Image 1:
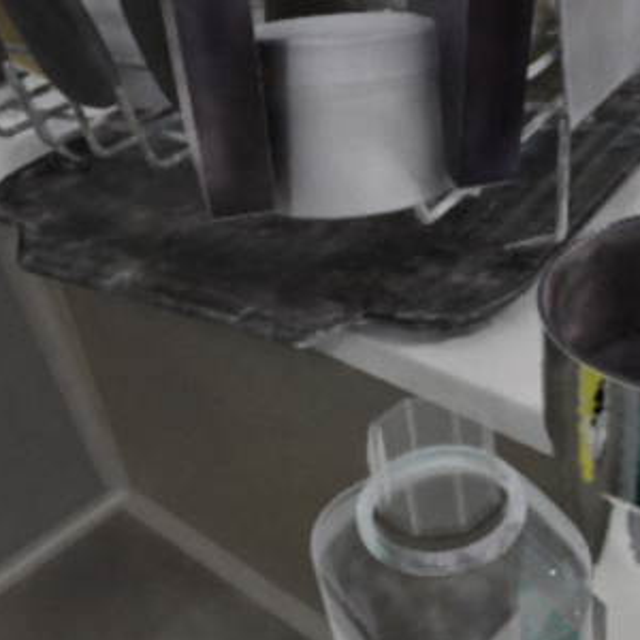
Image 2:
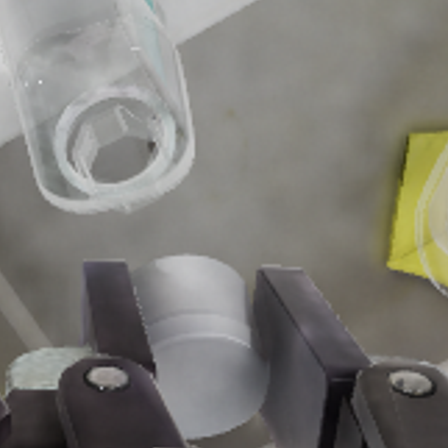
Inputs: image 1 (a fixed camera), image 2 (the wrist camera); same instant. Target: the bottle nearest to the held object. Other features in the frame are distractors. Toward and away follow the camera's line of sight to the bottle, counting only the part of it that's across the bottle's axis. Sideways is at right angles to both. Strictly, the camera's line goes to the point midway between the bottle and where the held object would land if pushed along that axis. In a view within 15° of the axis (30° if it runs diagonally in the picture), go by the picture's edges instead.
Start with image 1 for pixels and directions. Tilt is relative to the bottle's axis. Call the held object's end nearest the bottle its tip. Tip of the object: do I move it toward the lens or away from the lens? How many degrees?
Away from the lens, 10.0°
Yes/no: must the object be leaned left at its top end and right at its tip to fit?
yes
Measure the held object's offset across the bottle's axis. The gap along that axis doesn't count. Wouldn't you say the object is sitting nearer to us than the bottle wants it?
No
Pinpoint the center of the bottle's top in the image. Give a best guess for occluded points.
[430, 433]
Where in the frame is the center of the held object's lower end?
[355, 190]
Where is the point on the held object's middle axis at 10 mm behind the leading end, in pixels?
[344, 105]
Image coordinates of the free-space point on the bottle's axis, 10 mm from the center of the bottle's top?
[422, 374]
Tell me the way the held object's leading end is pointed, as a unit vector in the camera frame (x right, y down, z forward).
[0.06, 0.89, 0.46]
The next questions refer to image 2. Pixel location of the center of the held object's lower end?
[178, 306]
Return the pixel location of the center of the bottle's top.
[127, 171]
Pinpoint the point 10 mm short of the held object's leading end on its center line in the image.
[186, 349]
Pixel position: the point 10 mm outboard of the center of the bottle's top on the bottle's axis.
[138, 196]
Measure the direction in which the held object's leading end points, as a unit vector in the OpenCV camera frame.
[0.02, -0.63, 0.77]
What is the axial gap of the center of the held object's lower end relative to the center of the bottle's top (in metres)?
0.0327
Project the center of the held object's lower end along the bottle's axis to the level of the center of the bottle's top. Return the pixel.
[139, 213]
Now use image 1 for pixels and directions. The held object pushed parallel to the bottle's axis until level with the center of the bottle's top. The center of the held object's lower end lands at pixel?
[391, 401]
